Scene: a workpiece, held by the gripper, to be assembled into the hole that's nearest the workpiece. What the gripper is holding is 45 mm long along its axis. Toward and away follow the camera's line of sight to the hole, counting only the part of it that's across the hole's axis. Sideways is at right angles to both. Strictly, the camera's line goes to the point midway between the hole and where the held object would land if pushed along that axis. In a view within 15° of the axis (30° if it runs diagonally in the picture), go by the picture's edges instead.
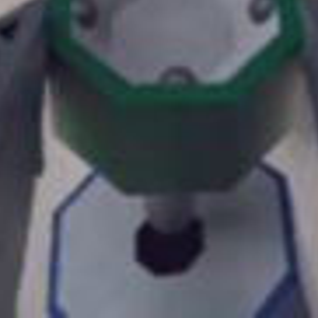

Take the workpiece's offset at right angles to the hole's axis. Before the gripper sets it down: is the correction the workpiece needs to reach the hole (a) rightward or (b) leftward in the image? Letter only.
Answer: b
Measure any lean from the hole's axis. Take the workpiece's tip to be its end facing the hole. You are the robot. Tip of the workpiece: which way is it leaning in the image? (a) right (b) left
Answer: b
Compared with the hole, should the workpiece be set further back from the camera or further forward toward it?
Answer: Further forward
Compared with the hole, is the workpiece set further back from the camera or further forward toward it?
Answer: Further back
